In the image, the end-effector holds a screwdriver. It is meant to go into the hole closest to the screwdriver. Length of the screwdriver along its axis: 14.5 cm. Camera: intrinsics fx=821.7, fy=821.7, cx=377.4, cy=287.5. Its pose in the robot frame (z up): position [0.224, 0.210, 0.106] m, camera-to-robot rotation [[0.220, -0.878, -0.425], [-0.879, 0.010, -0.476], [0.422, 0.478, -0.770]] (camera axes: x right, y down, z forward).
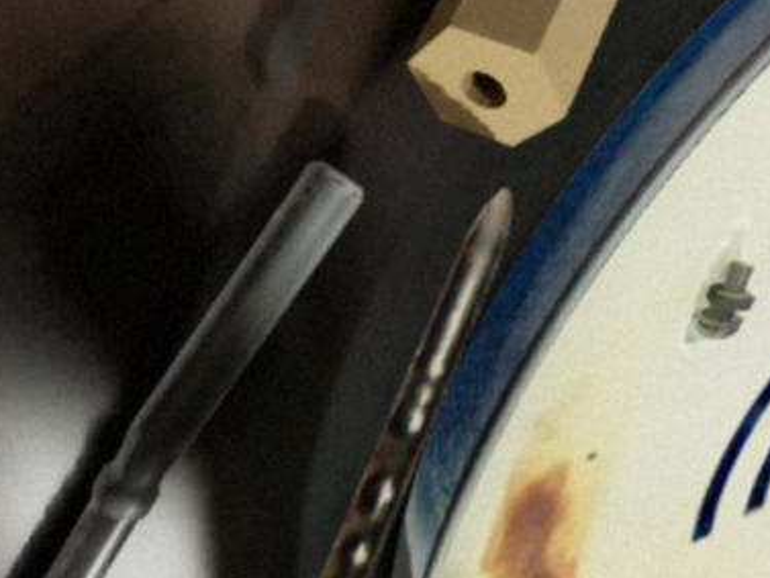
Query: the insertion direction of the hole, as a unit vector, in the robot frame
[0.66, -0.55, -0.51]

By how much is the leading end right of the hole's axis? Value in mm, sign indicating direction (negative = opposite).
7

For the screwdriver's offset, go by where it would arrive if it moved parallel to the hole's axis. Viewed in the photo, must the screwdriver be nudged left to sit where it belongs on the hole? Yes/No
Yes

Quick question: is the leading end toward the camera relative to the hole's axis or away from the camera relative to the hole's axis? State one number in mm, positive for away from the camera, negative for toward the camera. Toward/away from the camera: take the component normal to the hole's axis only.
9

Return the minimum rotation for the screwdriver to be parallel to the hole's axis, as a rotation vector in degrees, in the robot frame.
[-1, 0, -1]

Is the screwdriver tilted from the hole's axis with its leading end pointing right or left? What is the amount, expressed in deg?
1.0 deg left
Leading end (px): (506, 192)
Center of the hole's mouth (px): (483, 90)
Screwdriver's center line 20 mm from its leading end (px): (435, 355)
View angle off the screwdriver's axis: 58.3 deg
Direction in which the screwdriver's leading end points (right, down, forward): [0.40, -0.84, 0.37]
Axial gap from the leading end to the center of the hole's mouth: 4 mm
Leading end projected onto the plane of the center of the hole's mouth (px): (519, 163)
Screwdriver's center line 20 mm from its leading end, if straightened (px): (432, 353)
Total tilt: 1.0 deg
